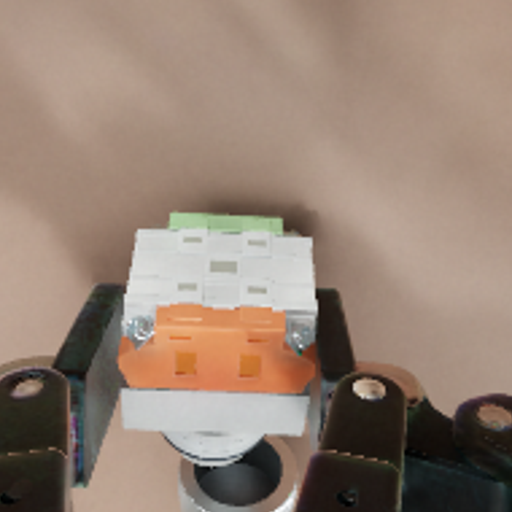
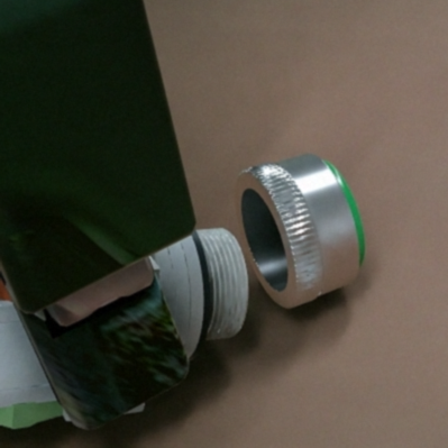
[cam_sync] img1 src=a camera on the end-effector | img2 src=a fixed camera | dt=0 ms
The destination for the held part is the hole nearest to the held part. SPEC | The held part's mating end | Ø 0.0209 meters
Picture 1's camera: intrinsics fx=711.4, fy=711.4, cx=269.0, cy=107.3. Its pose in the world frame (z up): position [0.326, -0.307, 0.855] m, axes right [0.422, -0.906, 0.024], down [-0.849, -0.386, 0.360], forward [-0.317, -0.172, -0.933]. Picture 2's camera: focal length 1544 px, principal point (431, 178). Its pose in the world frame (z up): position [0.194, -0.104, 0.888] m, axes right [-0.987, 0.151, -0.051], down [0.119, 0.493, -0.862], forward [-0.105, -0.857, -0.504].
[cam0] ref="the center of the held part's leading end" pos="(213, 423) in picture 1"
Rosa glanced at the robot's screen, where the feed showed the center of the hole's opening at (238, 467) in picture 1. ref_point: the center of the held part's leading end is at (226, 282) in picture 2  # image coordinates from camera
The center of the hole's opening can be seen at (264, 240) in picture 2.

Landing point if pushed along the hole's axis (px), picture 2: (279, 264)
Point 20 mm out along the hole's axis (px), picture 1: (242, 402)
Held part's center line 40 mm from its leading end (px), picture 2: (18, 302)
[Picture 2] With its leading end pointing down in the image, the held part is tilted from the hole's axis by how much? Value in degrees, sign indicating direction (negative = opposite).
12.8
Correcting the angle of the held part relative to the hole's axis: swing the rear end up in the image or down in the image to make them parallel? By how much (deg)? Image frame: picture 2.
Down, 12.8°
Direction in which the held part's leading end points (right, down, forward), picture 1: [-0.08, 0.81, 0.59]
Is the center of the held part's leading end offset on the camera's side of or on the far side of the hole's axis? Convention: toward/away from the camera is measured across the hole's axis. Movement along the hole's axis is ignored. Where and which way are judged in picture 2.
Camera's side
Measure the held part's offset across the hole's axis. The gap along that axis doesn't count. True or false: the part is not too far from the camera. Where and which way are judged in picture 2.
True
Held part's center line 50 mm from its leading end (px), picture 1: (222, 283)
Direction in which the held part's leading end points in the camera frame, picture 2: [0.86, -0.05, 0.51]
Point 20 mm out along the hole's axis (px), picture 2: (168, 272)
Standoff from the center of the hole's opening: 11.2 mm
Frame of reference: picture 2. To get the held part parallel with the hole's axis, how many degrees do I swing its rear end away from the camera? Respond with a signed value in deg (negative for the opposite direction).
7.7
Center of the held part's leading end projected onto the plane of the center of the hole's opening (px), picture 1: (211, 459)
